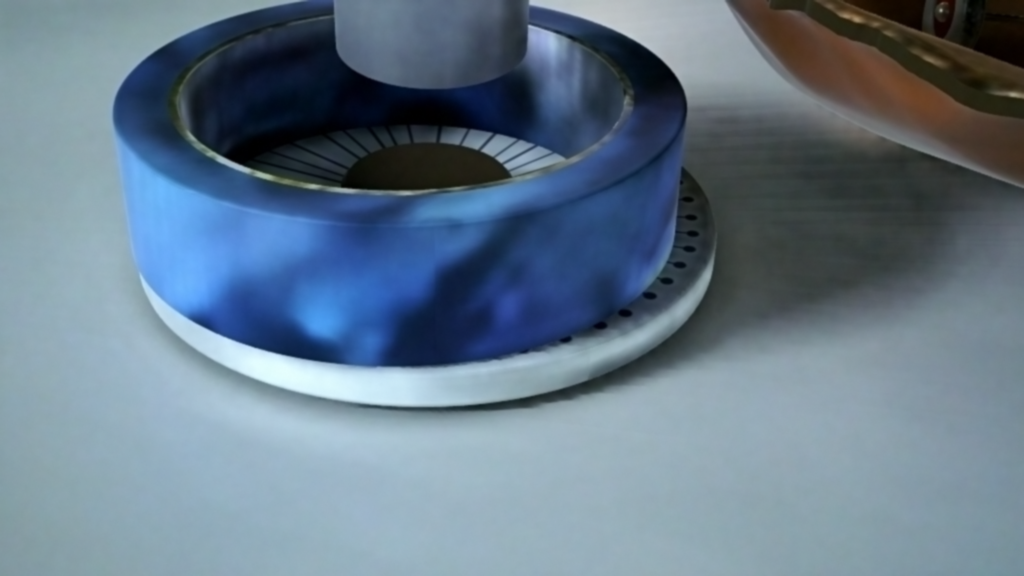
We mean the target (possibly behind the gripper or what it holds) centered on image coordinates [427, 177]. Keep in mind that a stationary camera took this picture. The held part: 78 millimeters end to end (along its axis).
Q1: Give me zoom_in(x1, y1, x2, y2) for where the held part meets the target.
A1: zoom_in(240, 0, 560, 320)
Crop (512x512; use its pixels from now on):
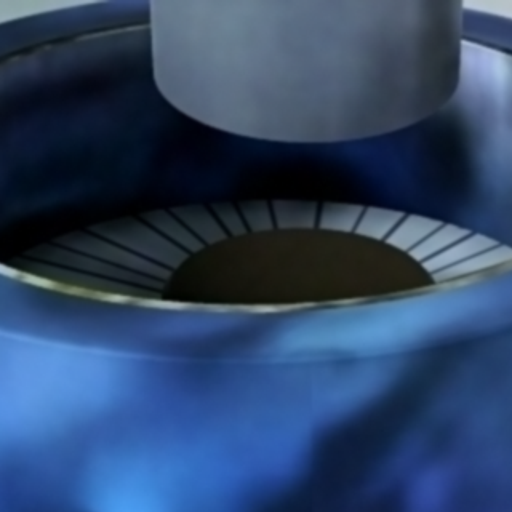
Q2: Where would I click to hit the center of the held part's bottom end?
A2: (307, 68)
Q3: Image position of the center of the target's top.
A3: (300, 284)
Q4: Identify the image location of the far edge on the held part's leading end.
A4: (306, 3)
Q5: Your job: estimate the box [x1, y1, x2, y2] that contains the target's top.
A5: [159, 223, 439, 351]
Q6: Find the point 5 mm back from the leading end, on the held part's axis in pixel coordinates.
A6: (307, 23)
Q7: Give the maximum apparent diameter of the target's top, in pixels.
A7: 280 px
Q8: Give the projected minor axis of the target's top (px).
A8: 127 px
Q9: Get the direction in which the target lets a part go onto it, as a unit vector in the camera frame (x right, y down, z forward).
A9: [-0.02, 0.85, 0.53]
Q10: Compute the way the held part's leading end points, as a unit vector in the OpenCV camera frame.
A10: [-0.04, 0.80, 0.60]
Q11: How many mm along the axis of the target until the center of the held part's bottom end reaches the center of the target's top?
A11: 22.7 mm
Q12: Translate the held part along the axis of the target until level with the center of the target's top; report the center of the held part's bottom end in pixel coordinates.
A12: (309, 266)
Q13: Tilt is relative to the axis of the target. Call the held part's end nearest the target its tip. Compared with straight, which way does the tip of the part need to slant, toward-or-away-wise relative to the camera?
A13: Toward the camera
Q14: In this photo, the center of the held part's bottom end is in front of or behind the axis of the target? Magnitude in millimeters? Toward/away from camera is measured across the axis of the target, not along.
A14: Behind, 4.1 mm
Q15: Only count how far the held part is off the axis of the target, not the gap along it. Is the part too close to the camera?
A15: No.
